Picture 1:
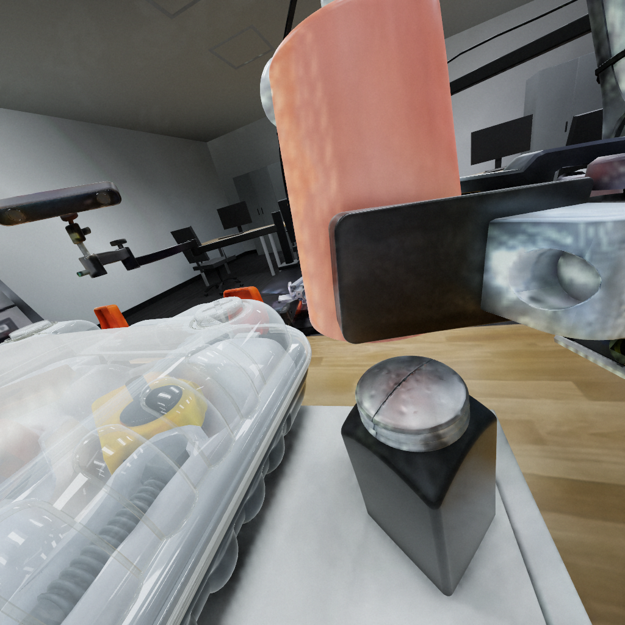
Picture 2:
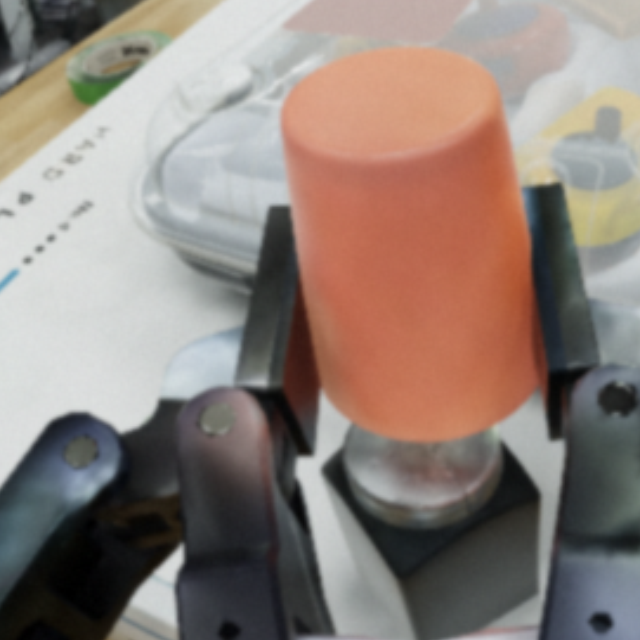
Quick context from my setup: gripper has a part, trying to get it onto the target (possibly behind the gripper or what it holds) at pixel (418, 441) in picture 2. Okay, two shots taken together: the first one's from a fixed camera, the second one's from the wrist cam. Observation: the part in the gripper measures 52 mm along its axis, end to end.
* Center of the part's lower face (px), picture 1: [383, 301]
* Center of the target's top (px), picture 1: [410, 378]
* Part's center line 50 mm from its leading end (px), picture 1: [348, 60]
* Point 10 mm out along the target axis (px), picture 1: [407, 350]
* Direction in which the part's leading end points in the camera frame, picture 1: [0.25, 0.87, 0.42]
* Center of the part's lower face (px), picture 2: [430, 349]
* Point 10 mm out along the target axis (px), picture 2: [413, 412]
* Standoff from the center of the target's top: 0.0239 m
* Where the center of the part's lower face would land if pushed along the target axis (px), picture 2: [441, 426]
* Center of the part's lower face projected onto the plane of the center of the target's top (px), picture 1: [393, 372]
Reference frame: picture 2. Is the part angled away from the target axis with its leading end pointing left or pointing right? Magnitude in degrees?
Right, 1°
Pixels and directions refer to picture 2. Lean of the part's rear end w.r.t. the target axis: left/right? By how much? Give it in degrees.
Left, 1°
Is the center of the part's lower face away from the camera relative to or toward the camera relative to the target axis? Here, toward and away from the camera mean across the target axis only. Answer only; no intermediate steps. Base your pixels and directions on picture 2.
Away
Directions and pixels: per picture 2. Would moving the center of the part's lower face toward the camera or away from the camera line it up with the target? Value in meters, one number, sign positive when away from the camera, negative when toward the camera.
-0.0027
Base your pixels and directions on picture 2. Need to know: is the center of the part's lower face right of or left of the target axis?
Right
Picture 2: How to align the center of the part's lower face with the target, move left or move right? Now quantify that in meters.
Left, 0.0047 m
